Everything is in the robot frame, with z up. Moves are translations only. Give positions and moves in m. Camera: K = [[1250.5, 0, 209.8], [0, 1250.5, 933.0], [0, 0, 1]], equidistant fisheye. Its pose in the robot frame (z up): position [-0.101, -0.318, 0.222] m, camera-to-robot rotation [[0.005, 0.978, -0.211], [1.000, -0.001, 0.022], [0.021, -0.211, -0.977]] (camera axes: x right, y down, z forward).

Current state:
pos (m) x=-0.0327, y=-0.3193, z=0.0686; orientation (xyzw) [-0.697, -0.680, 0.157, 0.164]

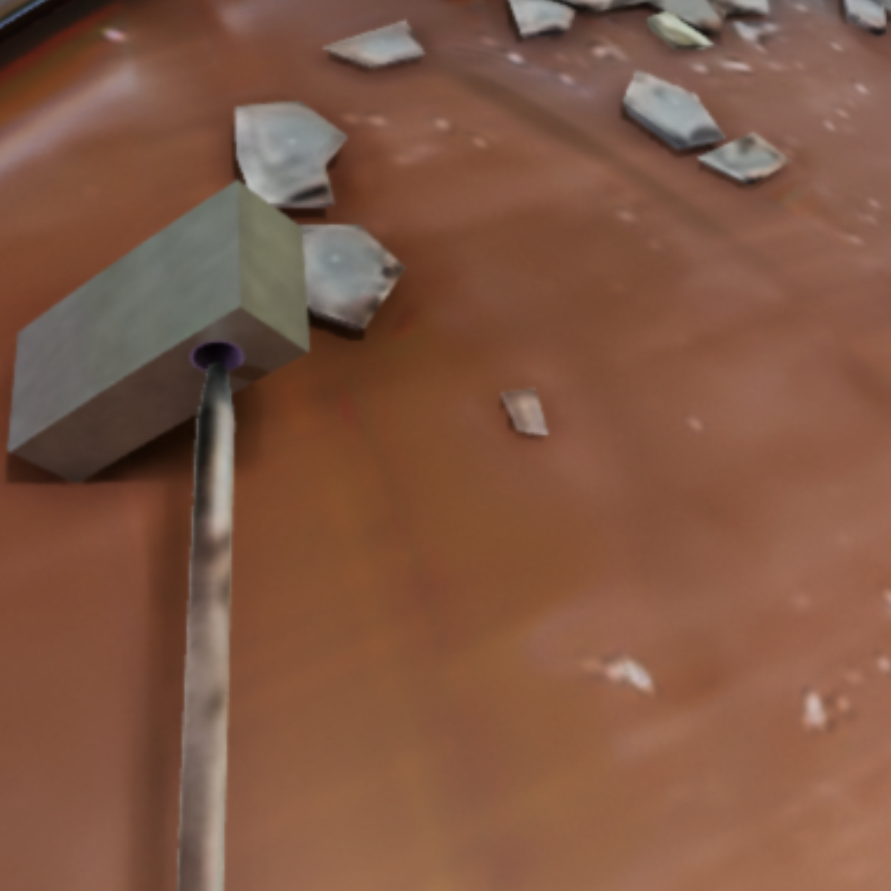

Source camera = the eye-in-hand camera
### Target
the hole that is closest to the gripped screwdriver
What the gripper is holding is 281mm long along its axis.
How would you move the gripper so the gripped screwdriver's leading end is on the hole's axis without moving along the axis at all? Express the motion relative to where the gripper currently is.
x=0.0000, y=0.0000, z=0.0018

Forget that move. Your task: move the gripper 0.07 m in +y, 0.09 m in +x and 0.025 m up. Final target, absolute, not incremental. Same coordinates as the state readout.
x=0.0573, y=-0.2493, z=0.0936
